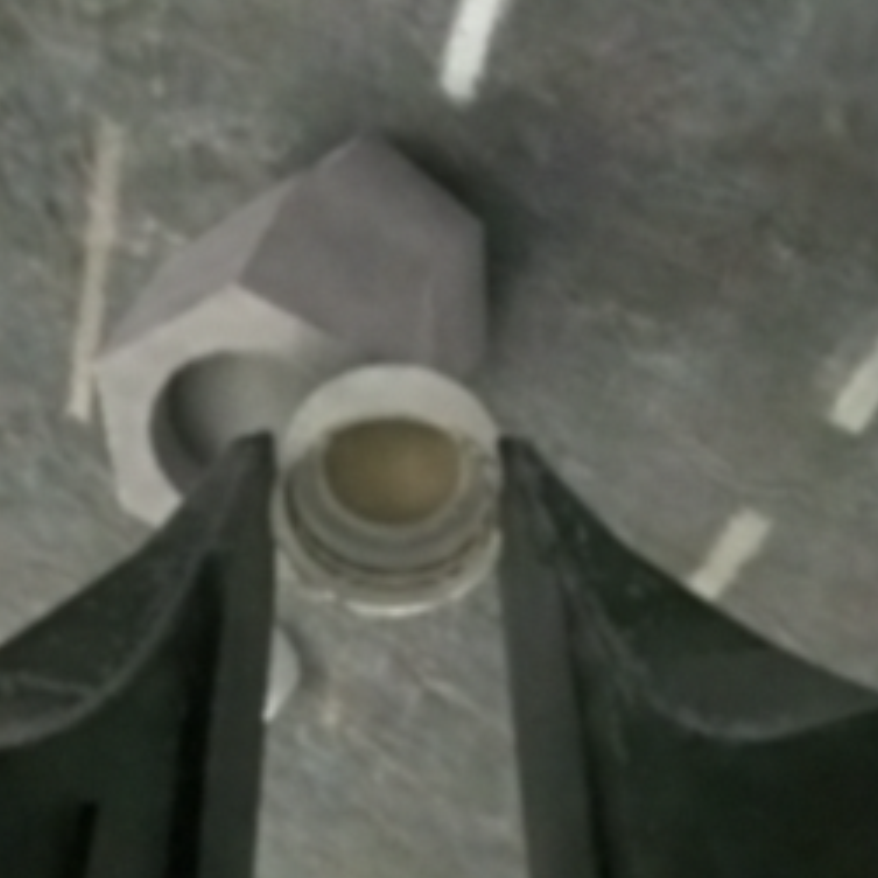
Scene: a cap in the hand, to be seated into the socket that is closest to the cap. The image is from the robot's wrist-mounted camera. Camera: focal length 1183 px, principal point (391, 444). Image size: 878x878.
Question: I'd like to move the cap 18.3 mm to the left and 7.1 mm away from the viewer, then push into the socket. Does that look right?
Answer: No. Tilt the cap's tail end 5 degrees to the left and 6 degrees away from the viewer, pivoting on its leading end. Then make that move, and slide it straight in.
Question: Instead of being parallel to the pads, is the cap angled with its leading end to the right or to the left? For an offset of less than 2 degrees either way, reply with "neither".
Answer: neither
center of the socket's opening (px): (255, 445)
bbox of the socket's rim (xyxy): [148, 348, 363, 534]
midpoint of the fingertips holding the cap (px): (389, 430)
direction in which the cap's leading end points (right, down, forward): [0.01, -0.48, 0.88]
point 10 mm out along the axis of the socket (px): (238, 486)
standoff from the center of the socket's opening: 3.4 mm
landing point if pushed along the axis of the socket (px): (395, 447)
